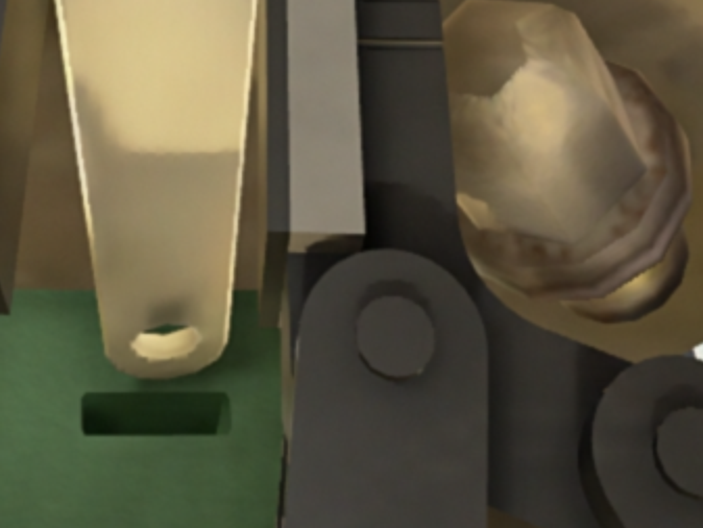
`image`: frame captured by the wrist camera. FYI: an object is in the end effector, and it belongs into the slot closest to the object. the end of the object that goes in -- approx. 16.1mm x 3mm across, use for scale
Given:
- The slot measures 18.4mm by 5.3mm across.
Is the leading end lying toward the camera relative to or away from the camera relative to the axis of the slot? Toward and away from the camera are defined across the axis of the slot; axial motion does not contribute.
Away
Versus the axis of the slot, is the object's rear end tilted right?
No
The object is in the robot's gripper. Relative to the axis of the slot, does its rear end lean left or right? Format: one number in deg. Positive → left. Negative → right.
4
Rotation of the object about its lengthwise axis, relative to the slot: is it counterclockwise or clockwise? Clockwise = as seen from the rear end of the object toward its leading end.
Counterclockwise
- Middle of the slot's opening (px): [156, 413]
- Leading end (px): [166, 368]
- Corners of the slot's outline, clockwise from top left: [80, 392], [229, 391], [232, 435], [80, 435]
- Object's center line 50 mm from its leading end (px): [160, 137]
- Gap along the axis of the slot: 1 mm
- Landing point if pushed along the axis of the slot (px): [165, 373]
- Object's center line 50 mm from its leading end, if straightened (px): [198, 142]
